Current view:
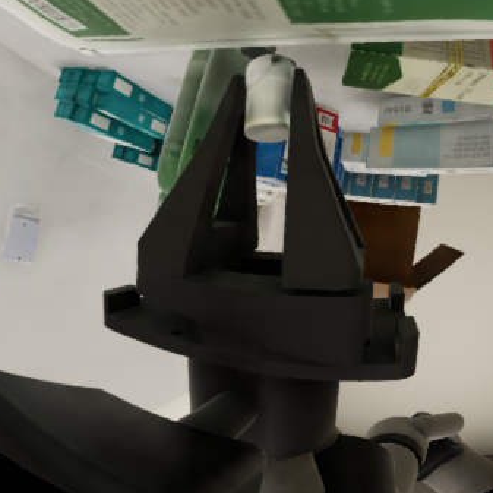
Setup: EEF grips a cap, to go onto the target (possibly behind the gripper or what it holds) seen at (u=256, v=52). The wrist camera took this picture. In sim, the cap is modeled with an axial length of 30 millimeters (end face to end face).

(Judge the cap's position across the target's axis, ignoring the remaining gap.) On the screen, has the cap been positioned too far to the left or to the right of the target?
It has been positioned too far to the right.
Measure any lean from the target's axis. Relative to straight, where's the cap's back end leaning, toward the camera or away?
It's leaning toward the camera.
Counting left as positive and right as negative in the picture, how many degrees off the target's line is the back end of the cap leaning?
-6°
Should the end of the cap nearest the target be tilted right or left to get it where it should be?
right
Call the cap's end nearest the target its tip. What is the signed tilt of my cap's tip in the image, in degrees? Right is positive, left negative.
-6°
